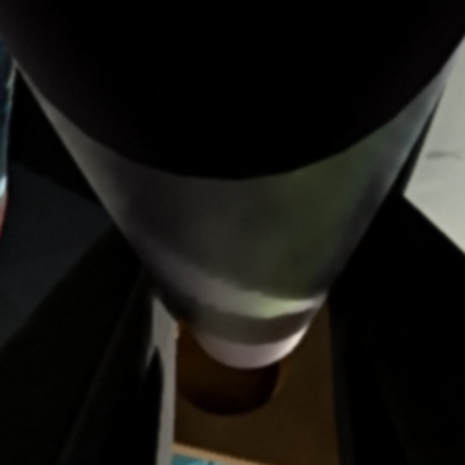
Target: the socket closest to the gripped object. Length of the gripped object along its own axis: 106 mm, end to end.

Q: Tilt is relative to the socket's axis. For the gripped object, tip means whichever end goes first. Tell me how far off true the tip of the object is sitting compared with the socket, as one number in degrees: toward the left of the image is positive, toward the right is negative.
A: -7°

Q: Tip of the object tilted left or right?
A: Right

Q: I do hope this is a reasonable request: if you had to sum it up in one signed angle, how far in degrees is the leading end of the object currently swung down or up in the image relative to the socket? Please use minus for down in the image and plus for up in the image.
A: +7°

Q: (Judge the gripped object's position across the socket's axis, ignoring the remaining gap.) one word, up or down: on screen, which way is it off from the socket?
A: up

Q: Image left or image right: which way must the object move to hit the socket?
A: Image left

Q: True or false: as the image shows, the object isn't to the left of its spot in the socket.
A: True
